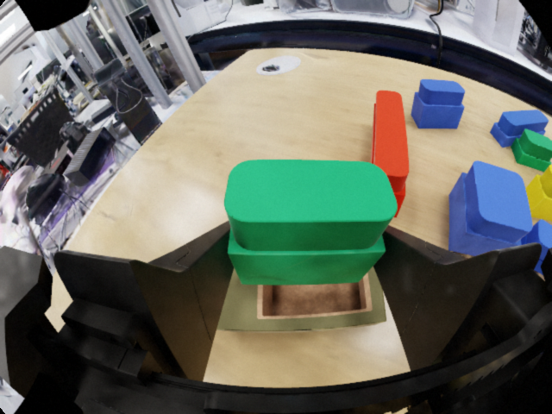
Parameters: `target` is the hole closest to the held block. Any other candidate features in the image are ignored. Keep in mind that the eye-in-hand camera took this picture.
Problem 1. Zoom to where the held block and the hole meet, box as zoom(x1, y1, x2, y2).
zoom(190, 170, 410, 390)
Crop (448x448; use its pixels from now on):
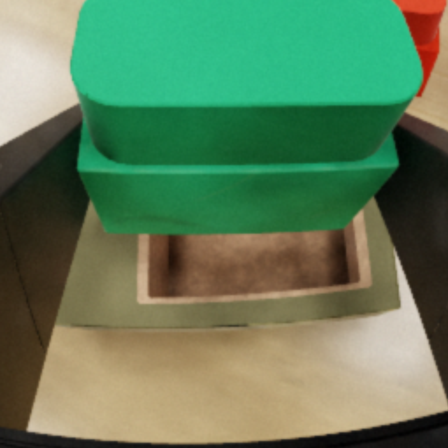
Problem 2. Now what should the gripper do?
Swing the held block's top 12.4° left and 4.5° down in the image, pivoting on its lower end. Move the held block 3 mm right and 10 mm down in the image. Then push it straight in.
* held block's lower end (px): [225, 179]
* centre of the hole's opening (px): [250, 239]
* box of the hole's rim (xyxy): [147, 175, 360, 298]
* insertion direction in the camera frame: [0.23, 0.52, 0.82]
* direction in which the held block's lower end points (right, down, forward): [0.01, 0.60, 0.80]
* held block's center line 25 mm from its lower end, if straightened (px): [210, 142]
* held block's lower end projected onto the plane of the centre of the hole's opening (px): [238, 211]
